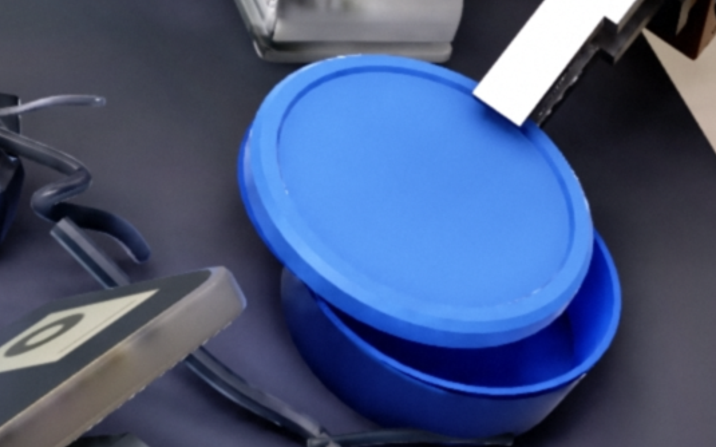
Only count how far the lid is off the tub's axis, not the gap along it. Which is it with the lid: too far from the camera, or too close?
Too far from the camera, 11.6 mm.
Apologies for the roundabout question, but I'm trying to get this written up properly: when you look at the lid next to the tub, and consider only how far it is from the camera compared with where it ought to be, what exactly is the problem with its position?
It's too far from the camera
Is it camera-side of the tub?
No.
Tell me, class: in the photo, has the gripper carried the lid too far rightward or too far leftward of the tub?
It has carried it too far leftward.
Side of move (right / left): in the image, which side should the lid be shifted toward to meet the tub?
Right
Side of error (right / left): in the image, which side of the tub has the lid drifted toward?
Left
